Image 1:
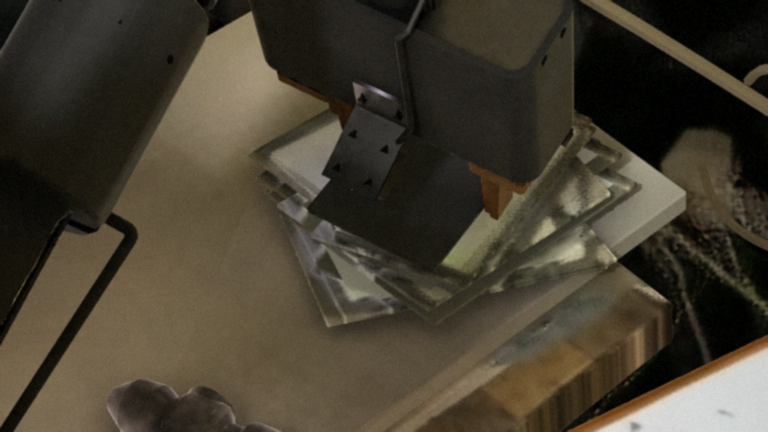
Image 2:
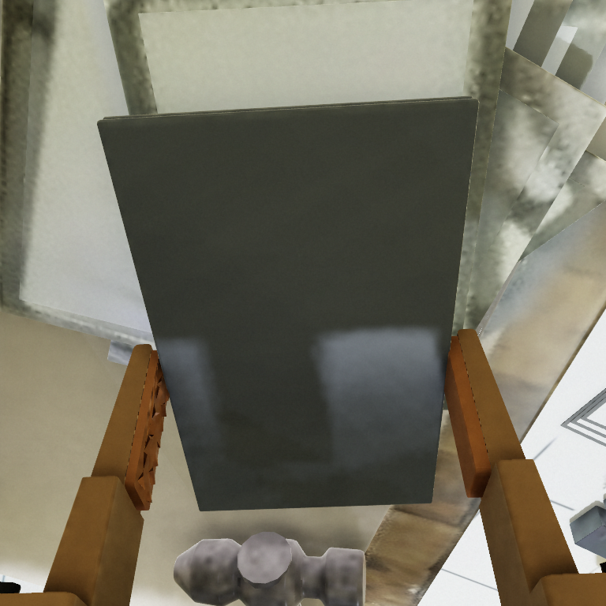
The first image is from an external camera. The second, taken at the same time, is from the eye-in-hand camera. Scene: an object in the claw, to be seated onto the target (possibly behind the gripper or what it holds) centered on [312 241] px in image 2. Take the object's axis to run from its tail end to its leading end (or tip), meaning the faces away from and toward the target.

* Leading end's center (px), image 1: (434, 161)
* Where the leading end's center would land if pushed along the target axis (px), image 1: (438, 199)
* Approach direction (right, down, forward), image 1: [0.09, 0.71, 0.70]
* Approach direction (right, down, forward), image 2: [0.13, -0.56, 0.82]
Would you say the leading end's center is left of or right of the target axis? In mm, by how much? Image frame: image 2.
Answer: Right, 3.8 mm
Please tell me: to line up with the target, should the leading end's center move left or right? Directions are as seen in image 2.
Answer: Left
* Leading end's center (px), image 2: (303, 350)
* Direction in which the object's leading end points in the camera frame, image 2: [0.00, -0.59, 0.81]
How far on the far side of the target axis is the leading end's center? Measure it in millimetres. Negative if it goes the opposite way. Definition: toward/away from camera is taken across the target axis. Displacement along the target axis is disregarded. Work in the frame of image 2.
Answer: 14.9
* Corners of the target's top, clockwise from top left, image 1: (445, 73), (597, 125), (466, 293), (309, 233)
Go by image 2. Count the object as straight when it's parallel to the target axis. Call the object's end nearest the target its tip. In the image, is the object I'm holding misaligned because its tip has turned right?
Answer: No
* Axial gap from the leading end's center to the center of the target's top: 24.9 mm
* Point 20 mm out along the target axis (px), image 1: (452, 148)
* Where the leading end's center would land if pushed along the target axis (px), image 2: (316, 292)
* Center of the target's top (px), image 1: (455, 179)
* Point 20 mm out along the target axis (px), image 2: (302, 283)
